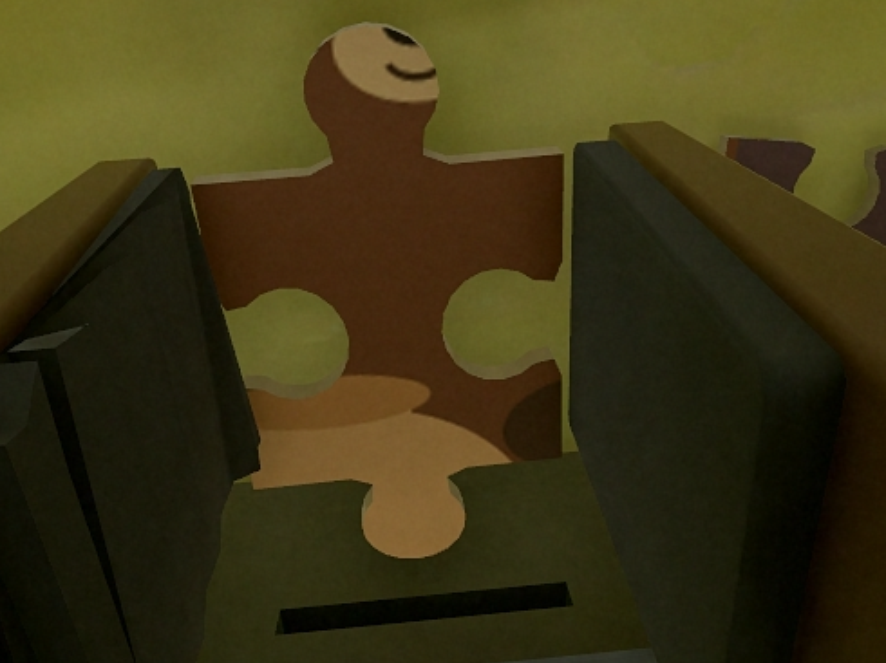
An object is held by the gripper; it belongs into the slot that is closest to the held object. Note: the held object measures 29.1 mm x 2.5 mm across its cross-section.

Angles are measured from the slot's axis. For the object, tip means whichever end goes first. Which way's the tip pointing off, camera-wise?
Away from the camera.
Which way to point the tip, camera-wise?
Toward the camera.
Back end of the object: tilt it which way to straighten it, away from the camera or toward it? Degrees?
Away from the camera, 6°
